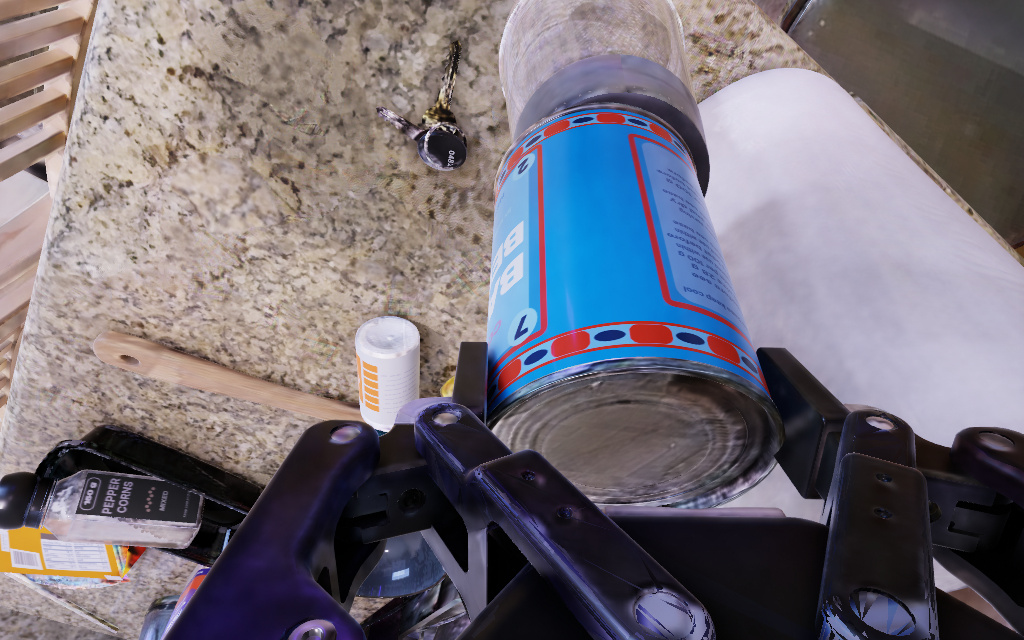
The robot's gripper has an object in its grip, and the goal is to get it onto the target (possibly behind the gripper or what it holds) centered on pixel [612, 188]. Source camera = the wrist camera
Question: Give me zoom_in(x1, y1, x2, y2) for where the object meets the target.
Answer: zoom_in(410, 0, 950, 540)
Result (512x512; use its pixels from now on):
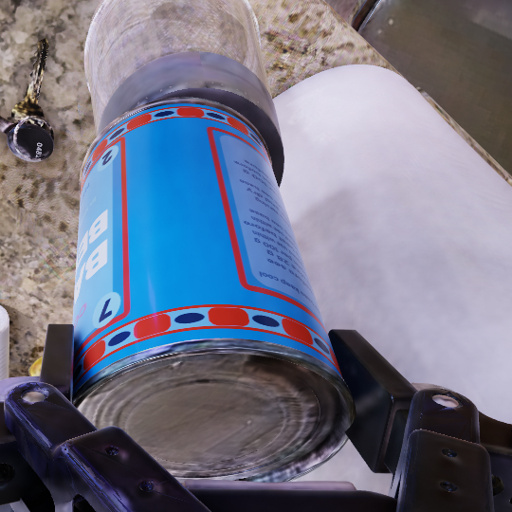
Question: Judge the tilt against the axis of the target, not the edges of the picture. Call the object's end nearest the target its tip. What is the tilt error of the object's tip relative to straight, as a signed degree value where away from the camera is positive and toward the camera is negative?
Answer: -6.2°
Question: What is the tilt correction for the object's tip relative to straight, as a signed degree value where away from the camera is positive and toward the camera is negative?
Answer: +6.2°
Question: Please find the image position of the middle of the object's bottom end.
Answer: (173, 186)
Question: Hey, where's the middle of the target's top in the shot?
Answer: (192, 178)
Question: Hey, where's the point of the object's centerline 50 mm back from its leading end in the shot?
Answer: (184, 274)
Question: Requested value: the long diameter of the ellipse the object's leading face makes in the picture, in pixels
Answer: 193 px
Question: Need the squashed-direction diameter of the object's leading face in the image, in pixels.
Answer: 157 px
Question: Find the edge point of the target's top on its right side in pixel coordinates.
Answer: (285, 160)
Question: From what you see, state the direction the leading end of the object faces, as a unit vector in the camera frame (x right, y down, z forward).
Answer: [0.02, -0.73, 0.68]
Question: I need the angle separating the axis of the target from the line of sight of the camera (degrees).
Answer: 29.3°
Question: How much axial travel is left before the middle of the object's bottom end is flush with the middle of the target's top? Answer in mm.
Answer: 5.0 mm
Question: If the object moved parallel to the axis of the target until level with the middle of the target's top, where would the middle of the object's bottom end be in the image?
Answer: (173, 179)
